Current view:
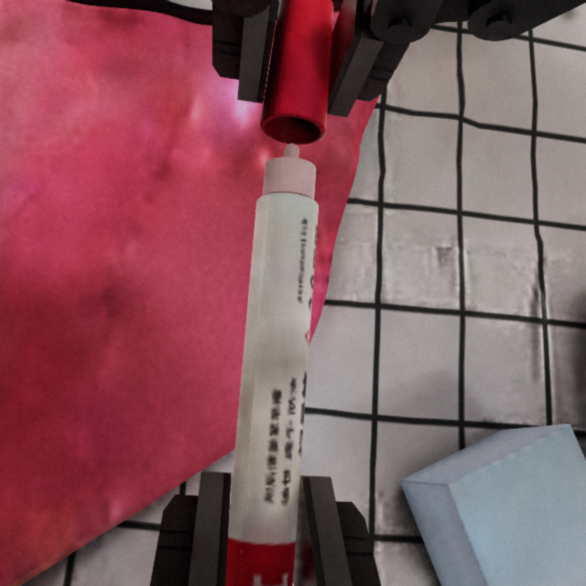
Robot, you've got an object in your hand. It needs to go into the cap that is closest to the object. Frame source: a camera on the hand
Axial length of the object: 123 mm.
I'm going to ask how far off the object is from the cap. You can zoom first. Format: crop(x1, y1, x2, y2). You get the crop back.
crop(190, 80, 420, 310)
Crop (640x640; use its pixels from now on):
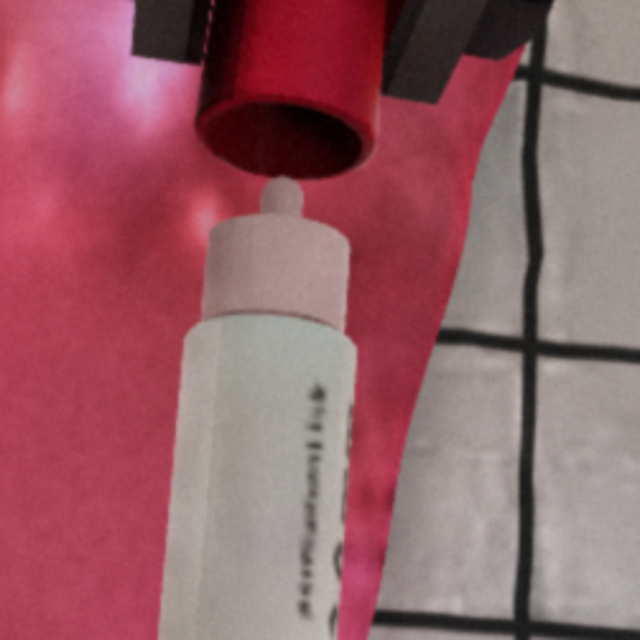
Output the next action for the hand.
Swing the object's tail end 2.4 deg toward the camera, pivoting on its leading end. Then guide it straight in.
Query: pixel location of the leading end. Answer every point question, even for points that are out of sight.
[284, 178]
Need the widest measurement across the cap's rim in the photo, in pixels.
156 px
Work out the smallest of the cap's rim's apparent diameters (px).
73 px
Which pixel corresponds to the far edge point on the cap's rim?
[281, 176]
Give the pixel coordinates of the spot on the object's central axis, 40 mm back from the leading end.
[249, 619]
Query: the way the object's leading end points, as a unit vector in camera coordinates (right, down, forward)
[0.07, -0.98, 0.19]
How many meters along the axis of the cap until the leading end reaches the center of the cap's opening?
0.004 m
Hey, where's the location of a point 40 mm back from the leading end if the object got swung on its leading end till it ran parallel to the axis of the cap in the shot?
[236, 614]
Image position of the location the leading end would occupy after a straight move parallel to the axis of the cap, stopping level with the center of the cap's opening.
[288, 141]
